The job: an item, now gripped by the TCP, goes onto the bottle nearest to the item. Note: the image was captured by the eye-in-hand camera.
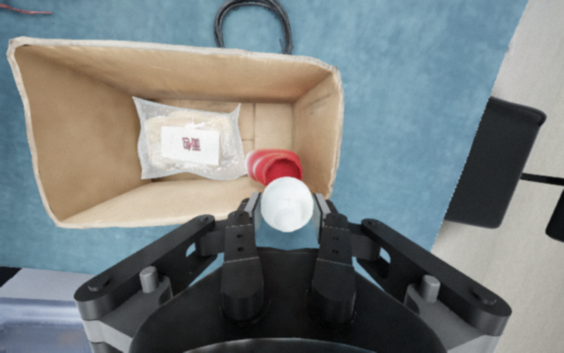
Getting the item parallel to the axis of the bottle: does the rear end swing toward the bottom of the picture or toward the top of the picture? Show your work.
Leading end at (286, 200)
30 mm back along its center line: (287, 216)
If it were straight, that would be at (295, 213)
The difference has a component of 3.0 px toward the bottom of the picture
At about 1.36 px/mm, that's 3.0 / 1.36 = 2.2 mm
Its rear end leans asin(2.2 / 30) = 4° that way, so its leading end points toward the top of the picture
So: Up
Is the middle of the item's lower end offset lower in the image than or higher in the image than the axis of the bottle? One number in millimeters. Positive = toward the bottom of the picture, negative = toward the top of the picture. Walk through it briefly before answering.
Leading end at (286, 200), bottle at (283, 176)
Gap along the axis ≈ 15.9 mm
Pushed straight on, it lands at (283, 195)
Its miss has a component of 19.0 px toward the bottom of the picture
Scale that way ≈ 1.06 px/mm
Offset = 19.0 / 1.06 = 17.9 mm
So: 17.9
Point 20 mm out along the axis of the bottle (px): (287, 180)
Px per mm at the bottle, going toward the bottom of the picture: 1.1
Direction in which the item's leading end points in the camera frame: [0.02, -0.25, 0.97]
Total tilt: 11°
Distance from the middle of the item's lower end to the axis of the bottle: 17.9 mm
